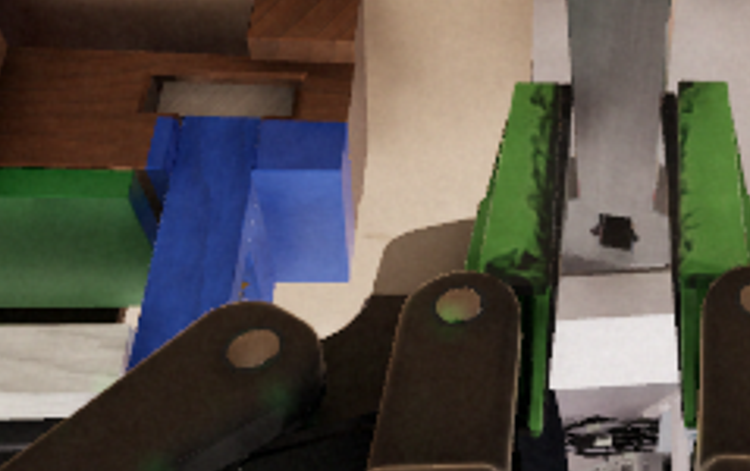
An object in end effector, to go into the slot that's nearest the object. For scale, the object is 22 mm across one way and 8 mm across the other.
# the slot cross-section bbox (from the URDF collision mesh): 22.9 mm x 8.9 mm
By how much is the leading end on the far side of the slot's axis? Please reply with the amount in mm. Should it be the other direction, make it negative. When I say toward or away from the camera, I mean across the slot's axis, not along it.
-6.2
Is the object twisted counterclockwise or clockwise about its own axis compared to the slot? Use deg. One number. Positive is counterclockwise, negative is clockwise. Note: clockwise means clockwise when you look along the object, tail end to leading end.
-12
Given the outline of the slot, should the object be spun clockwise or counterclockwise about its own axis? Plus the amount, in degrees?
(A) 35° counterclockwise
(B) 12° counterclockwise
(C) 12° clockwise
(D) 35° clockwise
B
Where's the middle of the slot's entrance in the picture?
[612, 247]
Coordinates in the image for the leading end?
[618, 239]
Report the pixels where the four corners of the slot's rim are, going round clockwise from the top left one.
[555, 228], [667, 222], [669, 266], [555, 272]
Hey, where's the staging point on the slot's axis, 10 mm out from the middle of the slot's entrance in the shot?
[611, 230]
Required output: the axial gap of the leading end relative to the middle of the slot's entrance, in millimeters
22.9 mm
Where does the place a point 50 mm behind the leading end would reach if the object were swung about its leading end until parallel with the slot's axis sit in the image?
[616, 126]
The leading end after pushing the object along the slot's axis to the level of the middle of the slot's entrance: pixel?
[619, 277]
